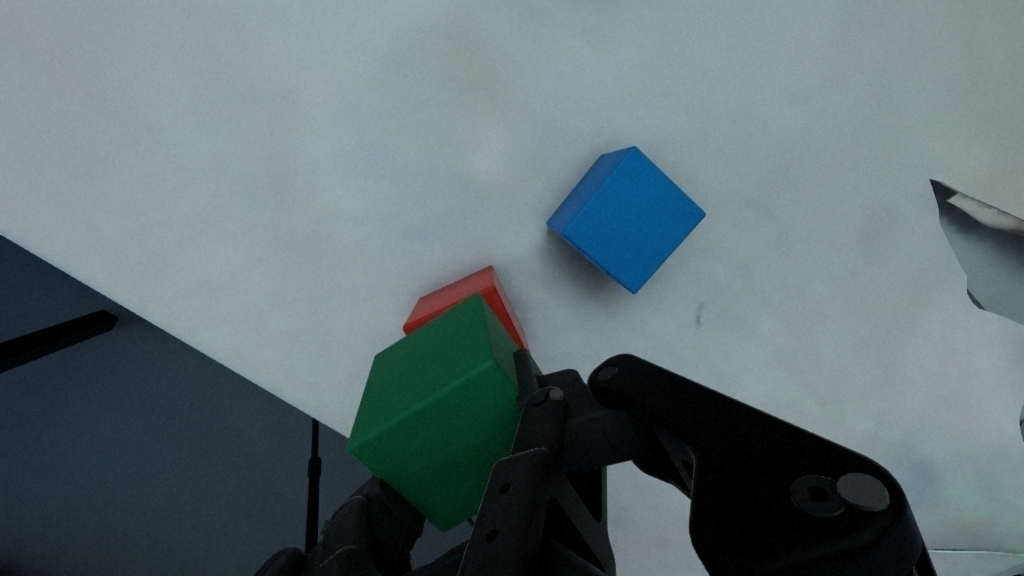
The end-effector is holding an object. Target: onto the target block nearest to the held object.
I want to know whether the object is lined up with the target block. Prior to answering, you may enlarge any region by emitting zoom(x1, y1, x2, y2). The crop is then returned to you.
zoom(310, 230, 610, 530)
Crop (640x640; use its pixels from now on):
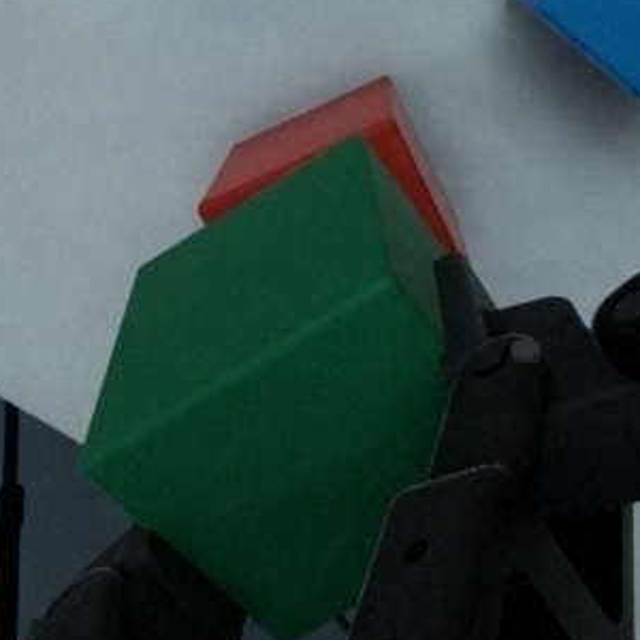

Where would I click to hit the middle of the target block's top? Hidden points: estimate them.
(341, 255)

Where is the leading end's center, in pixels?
(318, 286)

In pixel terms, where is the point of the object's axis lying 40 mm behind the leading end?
(328, 433)

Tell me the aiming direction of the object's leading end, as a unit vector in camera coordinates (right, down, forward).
[-0.16, -0.38, 0.91]

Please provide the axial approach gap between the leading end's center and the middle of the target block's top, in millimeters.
26 mm

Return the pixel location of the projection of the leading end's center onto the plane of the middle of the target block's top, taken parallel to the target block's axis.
(325, 235)

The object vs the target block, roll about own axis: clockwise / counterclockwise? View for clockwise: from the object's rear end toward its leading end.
counterclockwise

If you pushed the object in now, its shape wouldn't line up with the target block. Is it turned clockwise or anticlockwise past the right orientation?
It's turned anticlockwise past it.

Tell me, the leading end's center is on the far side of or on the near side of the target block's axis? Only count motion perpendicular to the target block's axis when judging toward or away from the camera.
near side

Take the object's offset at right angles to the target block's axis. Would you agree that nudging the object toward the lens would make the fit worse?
Yes

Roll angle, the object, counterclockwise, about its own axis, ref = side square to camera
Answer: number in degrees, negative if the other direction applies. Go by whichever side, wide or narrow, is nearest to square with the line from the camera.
31

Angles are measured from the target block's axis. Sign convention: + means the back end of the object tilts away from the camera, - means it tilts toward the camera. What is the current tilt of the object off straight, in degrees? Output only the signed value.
+6

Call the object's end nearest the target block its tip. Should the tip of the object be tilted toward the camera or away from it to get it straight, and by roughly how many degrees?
Away from the camera, 6°

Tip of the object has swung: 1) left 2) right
1
